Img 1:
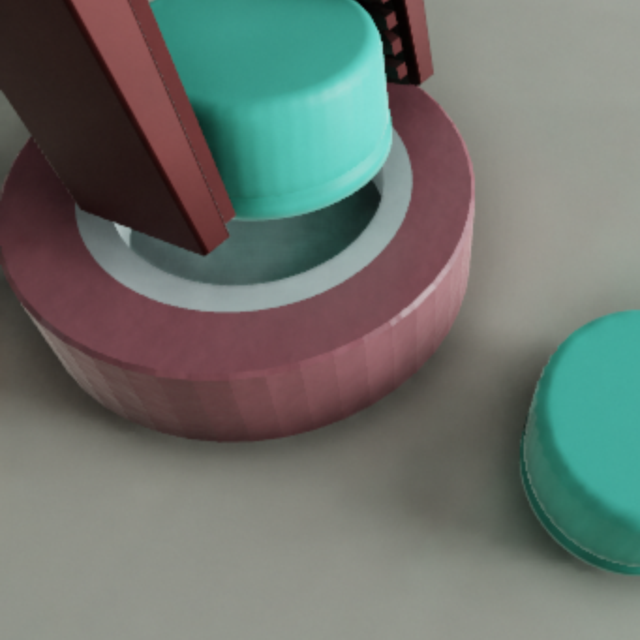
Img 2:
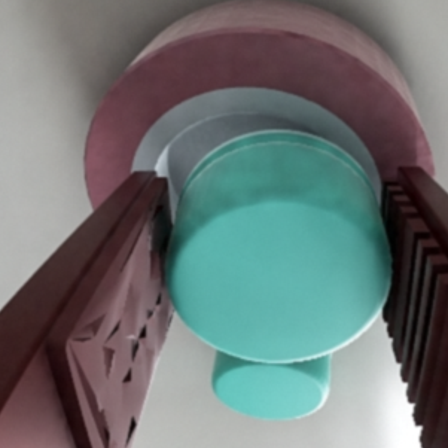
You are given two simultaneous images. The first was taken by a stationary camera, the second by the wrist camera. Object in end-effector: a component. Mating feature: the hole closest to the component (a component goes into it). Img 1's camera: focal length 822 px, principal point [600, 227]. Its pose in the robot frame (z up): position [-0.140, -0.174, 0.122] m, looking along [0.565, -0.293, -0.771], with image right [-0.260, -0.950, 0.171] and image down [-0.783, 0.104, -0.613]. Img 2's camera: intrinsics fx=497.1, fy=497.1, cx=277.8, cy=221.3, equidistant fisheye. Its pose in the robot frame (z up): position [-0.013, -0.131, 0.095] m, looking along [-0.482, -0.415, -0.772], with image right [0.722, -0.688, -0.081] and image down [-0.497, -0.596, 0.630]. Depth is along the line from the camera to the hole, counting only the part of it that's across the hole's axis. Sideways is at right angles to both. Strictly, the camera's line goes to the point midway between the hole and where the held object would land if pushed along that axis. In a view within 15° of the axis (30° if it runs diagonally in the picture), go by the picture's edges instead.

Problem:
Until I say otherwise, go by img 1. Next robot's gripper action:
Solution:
Tilt the component's rear end 8 degrees nearer to the camera, pivoting on its leading end. Move the component 4 mm to the left and 3 mm nearer to the camera. Then guide it straight in.
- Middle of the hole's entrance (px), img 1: [252, 179]
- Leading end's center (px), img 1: [271, 139]
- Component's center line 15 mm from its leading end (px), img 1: [252, 47]
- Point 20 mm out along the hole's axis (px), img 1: [227, 73]
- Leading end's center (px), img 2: [278, 223]
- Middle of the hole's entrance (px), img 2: [253, 205]
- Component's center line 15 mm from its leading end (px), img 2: [278, 281]
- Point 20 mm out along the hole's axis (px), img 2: [237, 290]
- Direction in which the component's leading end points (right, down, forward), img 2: [-0.01, -0.55, 0.84]
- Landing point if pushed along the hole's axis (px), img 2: [280, 206]
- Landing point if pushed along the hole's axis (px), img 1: [275, 160]
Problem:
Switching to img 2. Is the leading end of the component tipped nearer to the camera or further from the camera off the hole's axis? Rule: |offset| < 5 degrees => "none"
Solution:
Further
